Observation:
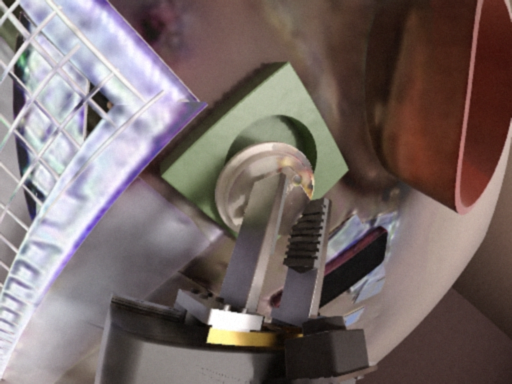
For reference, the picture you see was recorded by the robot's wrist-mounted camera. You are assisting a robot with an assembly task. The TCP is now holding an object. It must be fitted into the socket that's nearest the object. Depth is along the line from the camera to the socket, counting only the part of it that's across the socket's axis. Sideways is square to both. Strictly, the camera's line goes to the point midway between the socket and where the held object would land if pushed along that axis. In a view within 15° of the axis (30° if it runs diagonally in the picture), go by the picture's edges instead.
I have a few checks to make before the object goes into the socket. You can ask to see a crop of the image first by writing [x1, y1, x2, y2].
[190, 40, 400, 250]
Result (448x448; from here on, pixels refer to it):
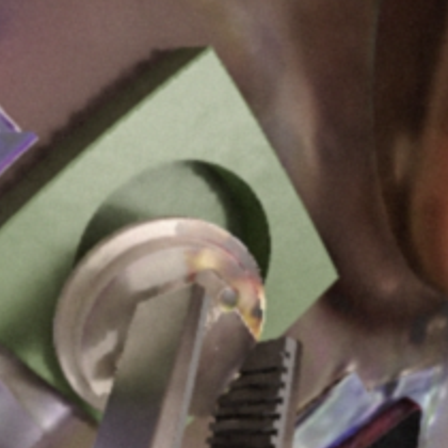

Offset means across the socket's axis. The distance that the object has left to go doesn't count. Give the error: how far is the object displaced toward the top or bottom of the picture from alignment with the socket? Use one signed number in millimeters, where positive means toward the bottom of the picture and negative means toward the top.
+15.6 mm

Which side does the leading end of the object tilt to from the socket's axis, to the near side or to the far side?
Far side

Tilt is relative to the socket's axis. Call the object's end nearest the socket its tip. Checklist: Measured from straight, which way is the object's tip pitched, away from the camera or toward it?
The tip is pitched 5° away from the camera.
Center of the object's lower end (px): [162, 322]
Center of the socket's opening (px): [180, 271]
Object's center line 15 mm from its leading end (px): [180, 344]
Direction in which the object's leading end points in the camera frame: [-0.31, -0.42, 0.85]
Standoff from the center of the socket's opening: 7.0 mm
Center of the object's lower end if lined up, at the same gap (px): [190, 279]
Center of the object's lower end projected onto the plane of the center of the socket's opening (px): [152, 312]
